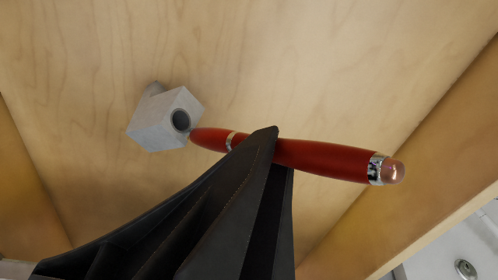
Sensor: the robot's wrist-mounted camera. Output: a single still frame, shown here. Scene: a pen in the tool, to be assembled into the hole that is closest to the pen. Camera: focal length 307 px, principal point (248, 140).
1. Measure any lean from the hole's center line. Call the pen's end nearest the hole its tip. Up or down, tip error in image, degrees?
Up 10°
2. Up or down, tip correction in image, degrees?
Down 10°
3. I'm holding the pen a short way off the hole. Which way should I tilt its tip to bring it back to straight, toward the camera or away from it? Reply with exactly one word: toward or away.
toward
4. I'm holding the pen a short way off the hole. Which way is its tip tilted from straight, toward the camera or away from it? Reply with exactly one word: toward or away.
away
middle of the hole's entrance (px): (180, 120)
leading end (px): (184, 133)
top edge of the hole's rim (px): (178, 110)
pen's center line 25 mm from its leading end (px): (205, 137)
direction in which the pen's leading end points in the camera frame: [-0.65, -0.11, 0.76]
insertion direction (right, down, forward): [-0.77, 0.12, 0.63]
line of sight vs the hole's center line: 40°
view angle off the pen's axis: 29°
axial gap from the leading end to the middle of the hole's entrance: 2.4 mm
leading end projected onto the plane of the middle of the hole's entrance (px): (182, 134)
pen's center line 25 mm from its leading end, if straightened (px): (211, 128)
